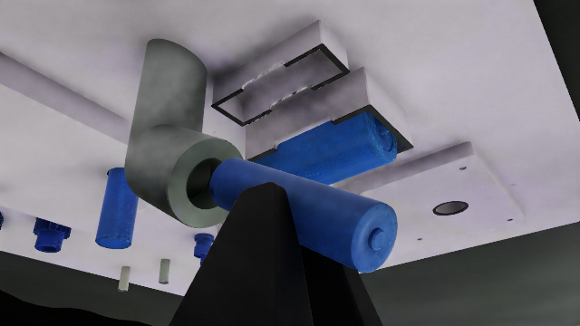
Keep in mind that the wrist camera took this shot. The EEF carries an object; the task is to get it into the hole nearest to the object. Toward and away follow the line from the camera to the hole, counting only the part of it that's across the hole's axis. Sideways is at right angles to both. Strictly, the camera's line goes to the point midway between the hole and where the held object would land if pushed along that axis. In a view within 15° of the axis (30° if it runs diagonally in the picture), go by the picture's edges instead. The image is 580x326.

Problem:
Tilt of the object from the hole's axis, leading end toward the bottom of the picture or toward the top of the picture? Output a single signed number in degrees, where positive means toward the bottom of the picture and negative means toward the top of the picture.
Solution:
1
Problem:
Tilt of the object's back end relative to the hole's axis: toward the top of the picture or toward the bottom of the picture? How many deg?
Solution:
up, 1°
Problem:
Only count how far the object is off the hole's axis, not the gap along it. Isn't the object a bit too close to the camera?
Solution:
Yes
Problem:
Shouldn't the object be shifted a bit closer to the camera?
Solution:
No
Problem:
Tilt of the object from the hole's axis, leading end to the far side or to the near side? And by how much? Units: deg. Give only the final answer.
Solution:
far side, 1°
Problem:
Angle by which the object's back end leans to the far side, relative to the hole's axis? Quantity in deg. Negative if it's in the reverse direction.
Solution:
-1
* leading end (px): (230, 183)
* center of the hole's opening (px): (210, 184)
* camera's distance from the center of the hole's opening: 13.7 cm
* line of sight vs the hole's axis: 36°
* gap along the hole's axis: 12 mm
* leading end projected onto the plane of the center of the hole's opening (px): (208, 173)
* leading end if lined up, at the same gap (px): (232, 193)
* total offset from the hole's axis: 3 mm
